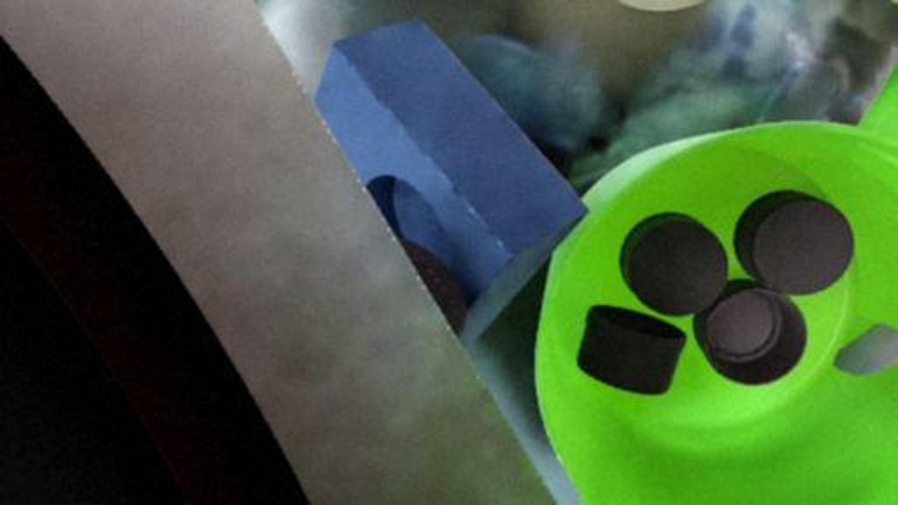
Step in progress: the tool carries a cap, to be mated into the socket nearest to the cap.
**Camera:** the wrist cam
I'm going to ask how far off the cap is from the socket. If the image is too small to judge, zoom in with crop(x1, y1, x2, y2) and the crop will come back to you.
crop(250, 50, 660, 460)
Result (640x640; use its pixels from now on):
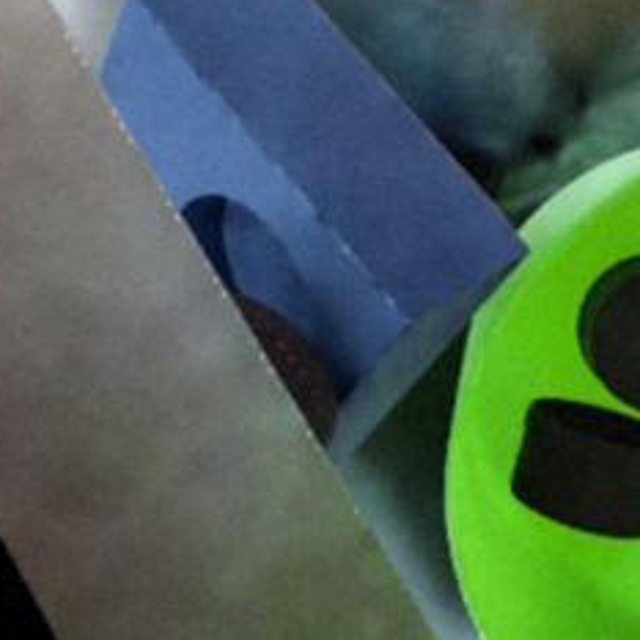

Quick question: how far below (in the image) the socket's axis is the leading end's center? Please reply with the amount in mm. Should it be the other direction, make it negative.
13

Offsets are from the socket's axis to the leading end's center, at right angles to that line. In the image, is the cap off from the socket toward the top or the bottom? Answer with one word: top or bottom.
bottom

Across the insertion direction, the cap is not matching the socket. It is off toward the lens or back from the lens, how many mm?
Toward the lens, 3 mm.

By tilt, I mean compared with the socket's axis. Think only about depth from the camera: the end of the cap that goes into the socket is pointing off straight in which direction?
Away from the camera

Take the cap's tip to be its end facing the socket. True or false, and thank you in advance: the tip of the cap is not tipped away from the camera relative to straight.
False

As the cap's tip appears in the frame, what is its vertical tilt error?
Tip tilted up

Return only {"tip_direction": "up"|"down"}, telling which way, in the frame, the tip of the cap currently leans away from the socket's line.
{"tip_direction": "up"}
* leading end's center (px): (246, 381)
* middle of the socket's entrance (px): (239, 293)
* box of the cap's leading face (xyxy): [160, 288, 339, 467]
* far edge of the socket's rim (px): (192, 322)
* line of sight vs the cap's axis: 49°
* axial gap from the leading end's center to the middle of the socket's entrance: 9 mm
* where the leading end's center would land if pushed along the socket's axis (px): (285, 358)
